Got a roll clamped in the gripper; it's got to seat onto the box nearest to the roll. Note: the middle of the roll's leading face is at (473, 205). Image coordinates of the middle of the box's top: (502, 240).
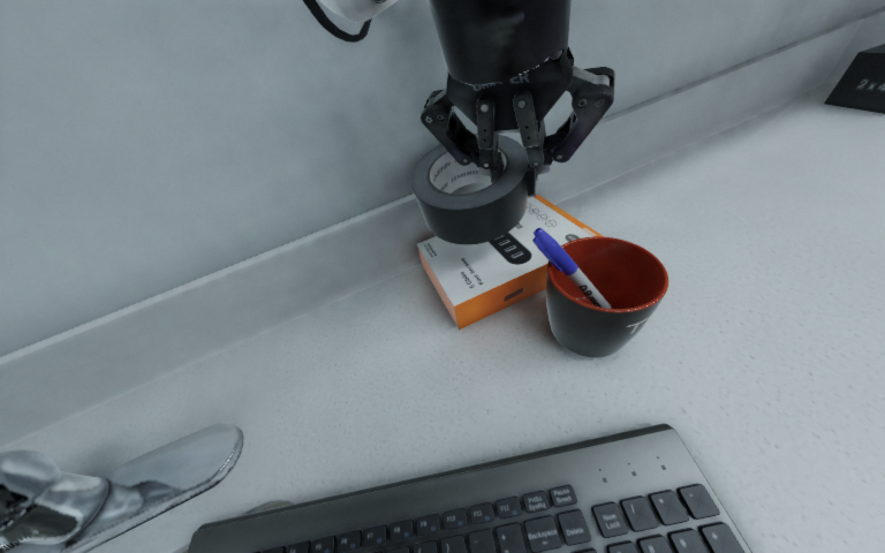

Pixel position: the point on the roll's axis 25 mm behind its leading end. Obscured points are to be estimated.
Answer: (470, 187)
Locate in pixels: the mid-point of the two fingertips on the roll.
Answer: (516, 187)
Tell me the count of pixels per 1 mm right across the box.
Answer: 0.8
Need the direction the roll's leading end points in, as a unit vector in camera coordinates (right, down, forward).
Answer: [0.23, 0.54, 0.81]
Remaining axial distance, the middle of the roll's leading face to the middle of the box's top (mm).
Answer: 53.7 mm
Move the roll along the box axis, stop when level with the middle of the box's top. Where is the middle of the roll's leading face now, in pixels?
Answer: (478, 241)
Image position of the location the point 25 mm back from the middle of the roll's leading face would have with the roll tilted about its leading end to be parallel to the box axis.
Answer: (471, 185)
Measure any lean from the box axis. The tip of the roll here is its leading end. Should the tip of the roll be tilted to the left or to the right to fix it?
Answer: The tip should be tilted to the left.
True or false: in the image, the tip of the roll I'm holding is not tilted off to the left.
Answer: True
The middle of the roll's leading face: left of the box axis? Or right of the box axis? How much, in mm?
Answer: 29.9 mm left
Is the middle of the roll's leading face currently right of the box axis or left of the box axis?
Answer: left
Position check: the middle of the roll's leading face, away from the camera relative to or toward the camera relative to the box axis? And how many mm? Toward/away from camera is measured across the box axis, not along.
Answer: Can't tell exactly from this view: somewhere between 4.0 mm toward and 6.0 mm away. I'd look again from closer, or from another side.
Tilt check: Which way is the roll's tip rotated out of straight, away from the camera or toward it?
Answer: The tip is rotated 11° away from the camera.
